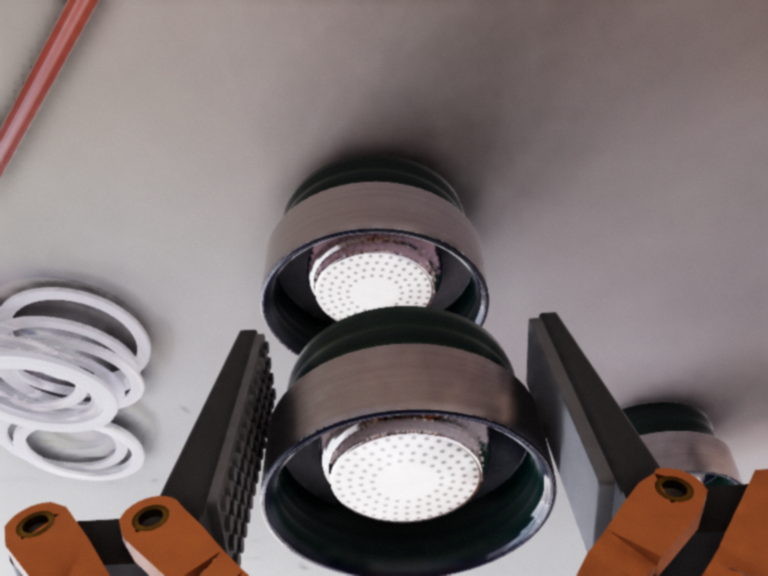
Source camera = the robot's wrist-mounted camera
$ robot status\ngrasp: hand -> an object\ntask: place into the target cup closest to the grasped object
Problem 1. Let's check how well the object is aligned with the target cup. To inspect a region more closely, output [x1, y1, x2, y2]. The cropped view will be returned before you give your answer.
[180, 116, 640, 576]
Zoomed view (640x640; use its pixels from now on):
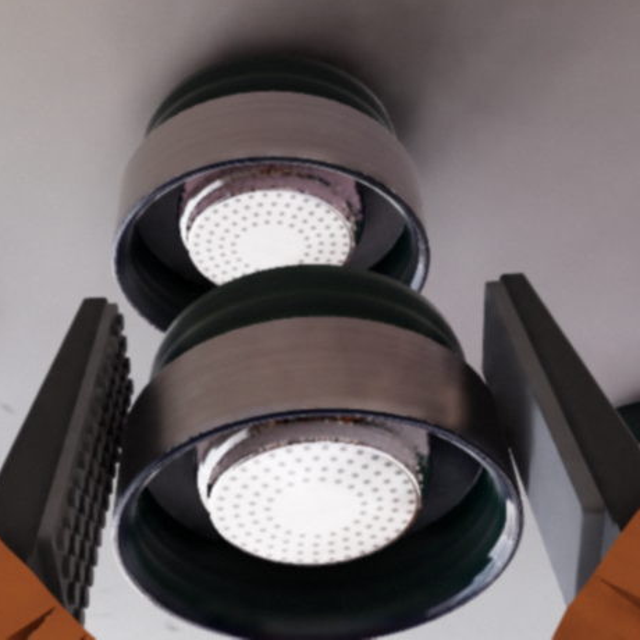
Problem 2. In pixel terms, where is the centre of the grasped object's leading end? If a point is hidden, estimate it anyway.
(307, 376)
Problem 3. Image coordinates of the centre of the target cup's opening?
(271, 271)
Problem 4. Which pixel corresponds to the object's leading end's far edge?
(308, 470)
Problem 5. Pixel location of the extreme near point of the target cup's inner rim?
(266, 163)
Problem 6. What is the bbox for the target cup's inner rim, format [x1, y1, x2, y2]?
[119, 164, 422, 356]
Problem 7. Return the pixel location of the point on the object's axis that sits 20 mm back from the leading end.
(312, 460)
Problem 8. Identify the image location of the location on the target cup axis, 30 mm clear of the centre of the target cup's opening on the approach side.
(273, 390)
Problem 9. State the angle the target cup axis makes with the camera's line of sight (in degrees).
51
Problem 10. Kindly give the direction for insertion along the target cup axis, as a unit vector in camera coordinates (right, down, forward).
[-0.02, -0.75, 0.66]
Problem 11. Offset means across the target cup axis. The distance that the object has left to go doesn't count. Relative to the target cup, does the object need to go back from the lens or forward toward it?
Back from the lens, 1.6 mm.
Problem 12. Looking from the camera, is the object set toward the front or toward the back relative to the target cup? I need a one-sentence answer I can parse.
It is set toward the front.
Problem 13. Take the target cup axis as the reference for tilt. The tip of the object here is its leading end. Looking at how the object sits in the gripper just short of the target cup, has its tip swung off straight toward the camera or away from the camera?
Its tip has swung 9° away from the camera.
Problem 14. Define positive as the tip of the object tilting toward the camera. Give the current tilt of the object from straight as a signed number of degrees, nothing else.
-9
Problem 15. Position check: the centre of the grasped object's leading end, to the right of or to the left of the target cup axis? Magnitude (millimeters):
6.8 mm right
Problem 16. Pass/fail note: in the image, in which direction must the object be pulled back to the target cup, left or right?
Left
